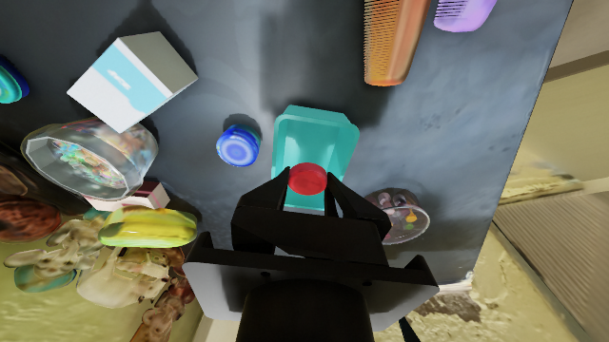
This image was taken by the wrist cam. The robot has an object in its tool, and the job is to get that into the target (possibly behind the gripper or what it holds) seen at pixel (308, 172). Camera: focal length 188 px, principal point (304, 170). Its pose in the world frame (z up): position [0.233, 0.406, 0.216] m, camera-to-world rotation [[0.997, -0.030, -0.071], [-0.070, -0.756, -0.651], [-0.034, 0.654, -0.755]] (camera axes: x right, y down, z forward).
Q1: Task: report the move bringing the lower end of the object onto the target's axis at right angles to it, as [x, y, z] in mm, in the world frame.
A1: [0.1, -0.6, 0.0]

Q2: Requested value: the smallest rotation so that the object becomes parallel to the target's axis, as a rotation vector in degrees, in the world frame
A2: [-6, 2, 0]

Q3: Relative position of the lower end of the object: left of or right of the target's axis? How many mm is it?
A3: left, 0.2 mm

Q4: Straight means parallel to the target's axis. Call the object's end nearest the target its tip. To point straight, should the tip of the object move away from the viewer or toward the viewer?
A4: away

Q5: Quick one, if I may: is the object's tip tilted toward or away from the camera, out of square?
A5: Toward

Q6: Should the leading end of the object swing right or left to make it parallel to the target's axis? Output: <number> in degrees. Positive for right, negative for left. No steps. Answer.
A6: -1

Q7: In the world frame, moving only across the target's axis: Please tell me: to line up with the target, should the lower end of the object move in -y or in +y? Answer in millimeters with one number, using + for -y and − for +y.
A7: 0.6

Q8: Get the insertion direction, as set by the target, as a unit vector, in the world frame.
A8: [0.00, 0.00, -1.00]
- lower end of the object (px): (307, 175)
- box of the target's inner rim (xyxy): [273, 117, 357, 209]
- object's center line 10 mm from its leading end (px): (307, 184)
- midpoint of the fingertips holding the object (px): (307, 174)
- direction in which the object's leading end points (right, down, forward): [0.06, -0.73, 0.68]
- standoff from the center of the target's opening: 5.5 mm
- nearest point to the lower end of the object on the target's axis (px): (307, 176)
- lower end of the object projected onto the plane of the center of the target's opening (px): (307, 171)
